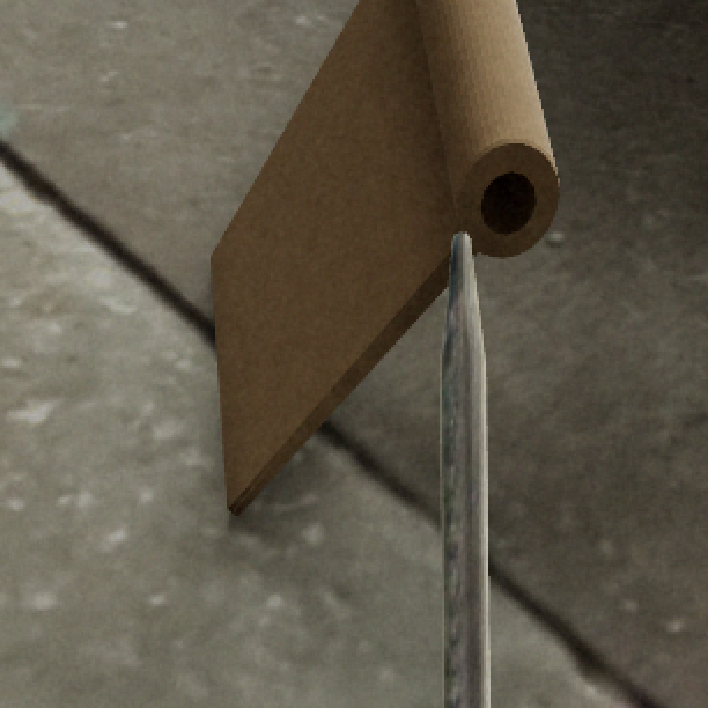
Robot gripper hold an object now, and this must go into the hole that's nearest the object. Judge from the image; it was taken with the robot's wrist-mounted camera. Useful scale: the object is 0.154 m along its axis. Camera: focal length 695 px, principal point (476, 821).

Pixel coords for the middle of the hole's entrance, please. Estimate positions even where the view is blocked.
(508, 204)
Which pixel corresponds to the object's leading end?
(461, 239)
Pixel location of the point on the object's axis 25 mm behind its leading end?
(464, 463)
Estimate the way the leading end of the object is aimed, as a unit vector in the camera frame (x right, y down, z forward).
[-0.01, -1.00, -0.01]
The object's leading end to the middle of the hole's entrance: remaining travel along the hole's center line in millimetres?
4.4 mm
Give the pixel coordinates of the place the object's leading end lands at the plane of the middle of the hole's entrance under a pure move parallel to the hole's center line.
(456, 211)
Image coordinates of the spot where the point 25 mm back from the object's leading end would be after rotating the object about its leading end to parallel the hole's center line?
(495, 421)
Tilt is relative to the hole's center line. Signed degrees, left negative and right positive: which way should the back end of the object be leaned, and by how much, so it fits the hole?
+11°
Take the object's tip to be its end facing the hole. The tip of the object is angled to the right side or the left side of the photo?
It is angled to the right side.
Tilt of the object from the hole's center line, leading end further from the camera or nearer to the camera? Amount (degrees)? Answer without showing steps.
13° nearer
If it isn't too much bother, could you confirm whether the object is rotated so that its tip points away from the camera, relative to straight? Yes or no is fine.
No
